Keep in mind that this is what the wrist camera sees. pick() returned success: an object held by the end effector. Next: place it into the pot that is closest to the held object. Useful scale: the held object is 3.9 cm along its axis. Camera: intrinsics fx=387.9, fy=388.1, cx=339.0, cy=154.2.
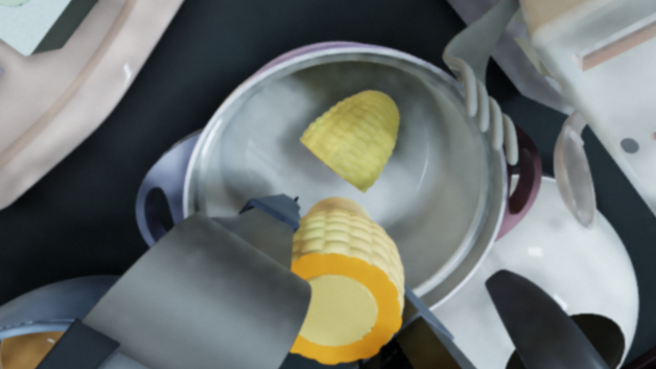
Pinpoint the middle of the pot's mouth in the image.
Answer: [351, 212]
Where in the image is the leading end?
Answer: [337, 226]
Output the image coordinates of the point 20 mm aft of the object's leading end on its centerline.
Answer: [335, 264]
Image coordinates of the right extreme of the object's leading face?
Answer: [371, 219]
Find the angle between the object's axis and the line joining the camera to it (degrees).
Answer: 32.0
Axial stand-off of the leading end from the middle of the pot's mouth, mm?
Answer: 8 mm
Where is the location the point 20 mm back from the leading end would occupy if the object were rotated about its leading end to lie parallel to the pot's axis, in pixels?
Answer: [346, 264]
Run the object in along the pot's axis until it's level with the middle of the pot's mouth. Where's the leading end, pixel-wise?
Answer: [335, 214]
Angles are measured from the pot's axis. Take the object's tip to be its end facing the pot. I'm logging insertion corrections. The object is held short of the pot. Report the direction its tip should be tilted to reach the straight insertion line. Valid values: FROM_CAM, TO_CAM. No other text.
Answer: TO_CAM
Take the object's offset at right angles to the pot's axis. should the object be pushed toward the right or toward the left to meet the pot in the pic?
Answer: toward the right
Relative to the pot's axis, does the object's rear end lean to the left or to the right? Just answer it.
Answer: left
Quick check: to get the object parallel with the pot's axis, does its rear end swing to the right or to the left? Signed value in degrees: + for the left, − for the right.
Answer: -8.9
